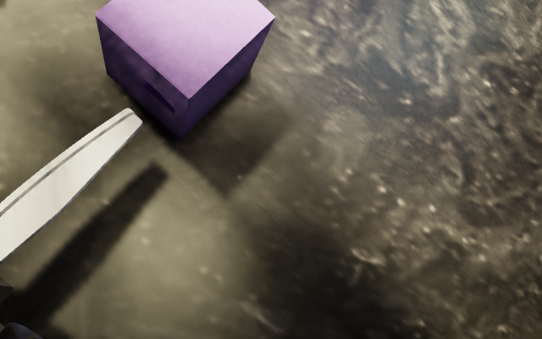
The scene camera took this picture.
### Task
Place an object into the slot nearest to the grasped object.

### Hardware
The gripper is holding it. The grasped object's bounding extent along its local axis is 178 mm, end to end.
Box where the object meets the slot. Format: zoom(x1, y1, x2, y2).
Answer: zoom(40, 70, 220, 250)
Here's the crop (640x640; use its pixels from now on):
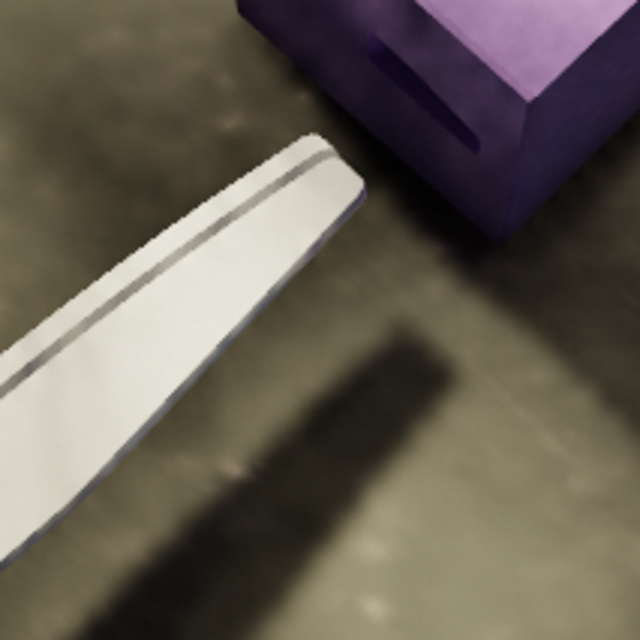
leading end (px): (340, 162)
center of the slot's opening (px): (423, 93)
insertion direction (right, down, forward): [0.61, -0.70, 0.36]
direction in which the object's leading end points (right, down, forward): [0.61, -0.68, 0.41]
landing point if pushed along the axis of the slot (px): (418, 90)
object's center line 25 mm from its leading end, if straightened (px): (116, 368)
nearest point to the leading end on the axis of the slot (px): (345, 165)

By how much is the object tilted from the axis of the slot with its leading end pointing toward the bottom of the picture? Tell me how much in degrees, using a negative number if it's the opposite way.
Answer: 2

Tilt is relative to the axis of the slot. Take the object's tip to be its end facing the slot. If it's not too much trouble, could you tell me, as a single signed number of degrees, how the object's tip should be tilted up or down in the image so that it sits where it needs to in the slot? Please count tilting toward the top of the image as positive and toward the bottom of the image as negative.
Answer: +2°

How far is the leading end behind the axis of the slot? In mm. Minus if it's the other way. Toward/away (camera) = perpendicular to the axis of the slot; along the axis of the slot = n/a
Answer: 0.5
